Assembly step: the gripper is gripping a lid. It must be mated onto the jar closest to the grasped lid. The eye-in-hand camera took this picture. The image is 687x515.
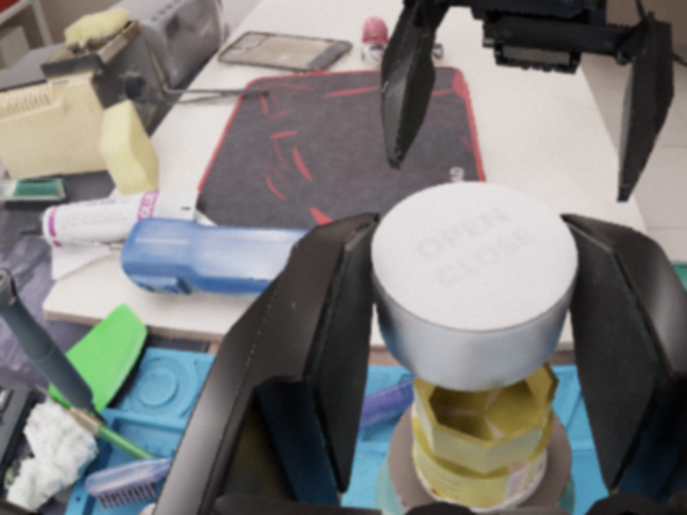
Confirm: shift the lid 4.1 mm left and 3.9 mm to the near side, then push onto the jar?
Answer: No. That move goes the wrong way. Move the lid 4.1 mm right and 3.9 mm to the near side. Then slide it straight on.

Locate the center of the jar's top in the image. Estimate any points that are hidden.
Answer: (486, 382)

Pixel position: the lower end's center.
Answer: (470, 310)

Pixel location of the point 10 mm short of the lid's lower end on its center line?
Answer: (473, 274)

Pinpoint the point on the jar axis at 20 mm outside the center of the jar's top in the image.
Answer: (492, 325)

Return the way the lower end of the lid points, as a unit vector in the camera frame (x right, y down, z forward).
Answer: [0.01, 0.77, 0.64]

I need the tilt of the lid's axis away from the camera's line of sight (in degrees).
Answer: 38

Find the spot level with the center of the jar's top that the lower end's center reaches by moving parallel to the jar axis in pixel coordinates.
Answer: (468, 365)

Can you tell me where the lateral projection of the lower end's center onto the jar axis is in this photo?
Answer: (491, 328)

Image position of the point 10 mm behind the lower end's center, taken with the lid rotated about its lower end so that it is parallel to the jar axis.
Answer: (472, 274)
